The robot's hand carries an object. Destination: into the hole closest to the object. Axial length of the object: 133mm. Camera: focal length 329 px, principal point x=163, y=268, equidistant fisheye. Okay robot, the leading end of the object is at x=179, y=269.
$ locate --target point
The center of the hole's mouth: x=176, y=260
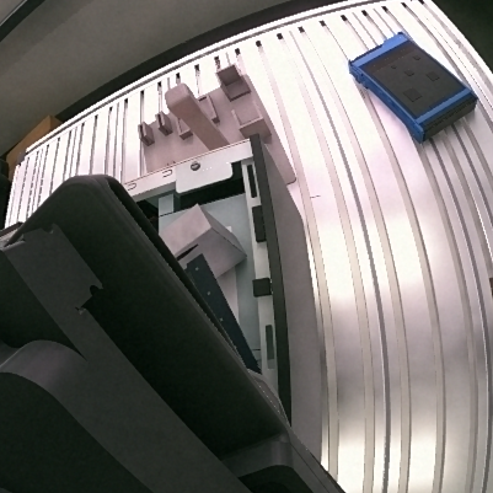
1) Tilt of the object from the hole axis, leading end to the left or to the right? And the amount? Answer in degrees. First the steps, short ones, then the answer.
Leading end at x=179, y=269
10 mm back along its center line: x=186, y=285
If it were straight, that would be at x=186, y=285
The difference has a component of 0.2 px to the left
At about 1.97 px/mm, that's 0.2 / 1.97 = 0.1 mm
Its rear end leans asin(0.1 / 10) = 1° that way, so its leading end points to the right
Final answer: 1° right
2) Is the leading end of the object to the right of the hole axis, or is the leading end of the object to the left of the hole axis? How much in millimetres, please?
0.7 mm left
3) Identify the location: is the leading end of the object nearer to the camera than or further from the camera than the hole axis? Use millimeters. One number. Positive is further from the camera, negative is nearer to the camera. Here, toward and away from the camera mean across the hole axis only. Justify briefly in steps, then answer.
Leading end at x=179, y=269, hole at x=176, y=260
Gap along the axis ≈ 10.9 mm
Pushed straight in, it lands at x=171, y=253
Its miss has a component of 8.5 px nearer to the camera
Scale that way ≈ 0.89 px/mm
Offset = 8.5 / 0.89 = 9.6 mm
Final answer: -9.6
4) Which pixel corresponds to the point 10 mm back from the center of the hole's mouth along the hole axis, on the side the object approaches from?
x=183, y=274
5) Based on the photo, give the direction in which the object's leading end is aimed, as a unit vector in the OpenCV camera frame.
[-0.35, -0.81, 0.47]
